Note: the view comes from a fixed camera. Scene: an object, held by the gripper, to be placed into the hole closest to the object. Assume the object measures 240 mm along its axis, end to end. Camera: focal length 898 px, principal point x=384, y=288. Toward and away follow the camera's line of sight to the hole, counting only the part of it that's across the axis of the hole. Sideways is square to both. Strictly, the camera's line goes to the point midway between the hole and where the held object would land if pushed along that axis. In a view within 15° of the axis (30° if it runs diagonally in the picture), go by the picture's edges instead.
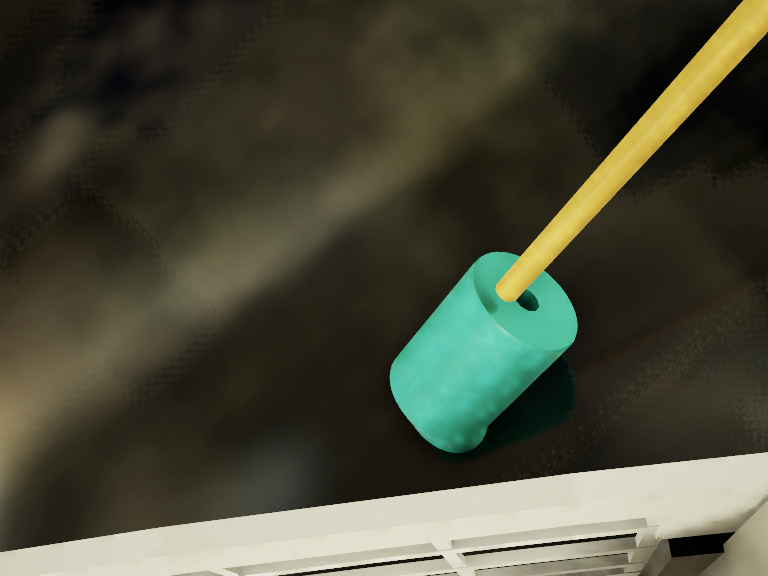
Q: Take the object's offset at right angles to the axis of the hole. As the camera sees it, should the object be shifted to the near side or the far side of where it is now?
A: the far side
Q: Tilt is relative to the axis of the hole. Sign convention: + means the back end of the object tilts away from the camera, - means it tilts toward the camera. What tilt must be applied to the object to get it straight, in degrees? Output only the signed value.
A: -11
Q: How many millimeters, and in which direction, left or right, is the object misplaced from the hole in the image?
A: 3.7 mm, left
